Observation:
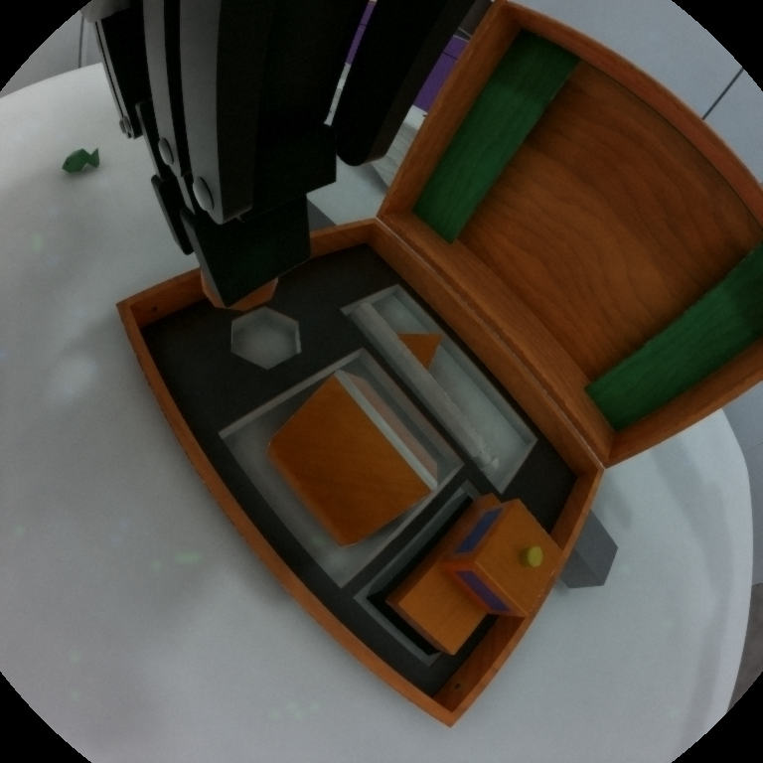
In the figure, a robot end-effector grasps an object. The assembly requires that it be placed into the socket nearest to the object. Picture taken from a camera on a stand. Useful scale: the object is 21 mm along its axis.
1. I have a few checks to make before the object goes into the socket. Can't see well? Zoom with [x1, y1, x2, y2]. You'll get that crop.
[130, 220, 320, 410]
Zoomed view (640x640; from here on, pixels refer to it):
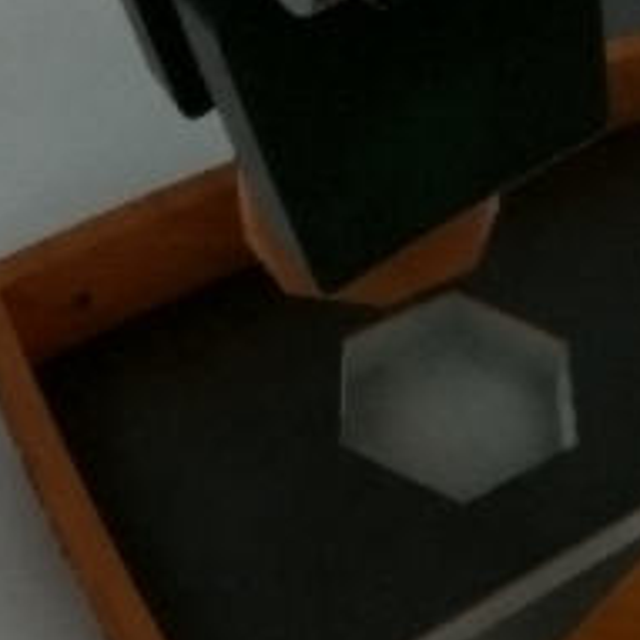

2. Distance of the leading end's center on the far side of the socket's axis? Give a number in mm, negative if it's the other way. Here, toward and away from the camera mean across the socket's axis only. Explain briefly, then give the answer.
Leading end at (372, 228), socket at (457, 387)
Gap along the axis ≈ 17.9 mm
Pushed straight in, it lands at (368, 396)
Its miss has a component of 12.8 px closer to the camera
Scale that way ≈ 10.63 px/mm
Offset = 12.8 / 10.63 = 1.2 mm
Final answer: -1.2

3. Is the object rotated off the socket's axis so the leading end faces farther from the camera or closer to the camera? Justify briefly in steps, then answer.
Leading end at (372, 228)
10 mm back along its center line: (369, 92)
If it were straight, that would be at (380, 106)
The difference has a component of 14.0 px farther from the camera
At about 11.07 px/mm, that's 14.0 / 11.07 = 1.3 mm
Its rear end leans asin(1.3 / 10) = 7° that way, so its leading end points closer to the camera
Final answer: closer

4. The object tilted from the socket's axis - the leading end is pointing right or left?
right

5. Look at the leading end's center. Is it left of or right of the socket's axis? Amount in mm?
6.9 mm left
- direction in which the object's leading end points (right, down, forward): [-0.25, 0.59, 0.77]
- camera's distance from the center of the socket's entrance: 8.7 cm
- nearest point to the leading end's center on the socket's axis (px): (480, 222)
